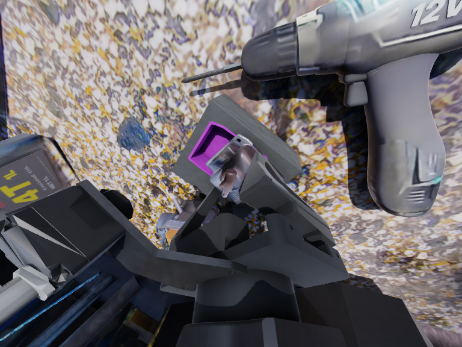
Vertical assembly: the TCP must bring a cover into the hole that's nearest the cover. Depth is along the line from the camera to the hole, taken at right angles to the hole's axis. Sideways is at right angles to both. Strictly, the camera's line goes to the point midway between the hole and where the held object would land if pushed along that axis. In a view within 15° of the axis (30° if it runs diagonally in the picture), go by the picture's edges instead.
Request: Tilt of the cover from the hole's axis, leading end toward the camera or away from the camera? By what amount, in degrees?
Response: away, 2 deg
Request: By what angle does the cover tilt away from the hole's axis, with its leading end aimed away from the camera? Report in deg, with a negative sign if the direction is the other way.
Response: 2
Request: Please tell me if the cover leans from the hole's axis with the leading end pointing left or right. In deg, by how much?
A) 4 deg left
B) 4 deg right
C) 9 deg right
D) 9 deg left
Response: B
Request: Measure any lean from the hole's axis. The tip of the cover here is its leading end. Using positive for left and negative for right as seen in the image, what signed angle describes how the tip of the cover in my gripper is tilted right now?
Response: -4°
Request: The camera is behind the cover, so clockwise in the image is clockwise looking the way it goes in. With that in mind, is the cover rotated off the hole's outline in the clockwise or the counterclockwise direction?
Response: It's rotated off in the clockwise direction.
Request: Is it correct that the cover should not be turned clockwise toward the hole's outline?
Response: Yes
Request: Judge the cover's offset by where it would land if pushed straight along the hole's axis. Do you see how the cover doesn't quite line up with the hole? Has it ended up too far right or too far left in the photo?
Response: It's ended up too far right.
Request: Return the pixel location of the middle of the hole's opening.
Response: (225, 159)
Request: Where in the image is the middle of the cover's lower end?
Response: (244, 170)
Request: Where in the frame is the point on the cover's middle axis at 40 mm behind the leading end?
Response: (234, 189)
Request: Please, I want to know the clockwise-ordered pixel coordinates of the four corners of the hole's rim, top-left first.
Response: (214, 119), (266, 159), (234, 191), (189, 159)
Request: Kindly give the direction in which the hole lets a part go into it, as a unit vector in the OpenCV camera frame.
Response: [0.23, -0.51, 0.83]
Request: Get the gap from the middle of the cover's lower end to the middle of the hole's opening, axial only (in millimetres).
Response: 9.1 mm
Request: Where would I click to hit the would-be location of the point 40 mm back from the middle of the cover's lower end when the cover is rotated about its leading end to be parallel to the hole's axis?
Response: (236, 192)
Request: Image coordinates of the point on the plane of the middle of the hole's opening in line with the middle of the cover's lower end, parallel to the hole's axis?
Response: (245, 166)
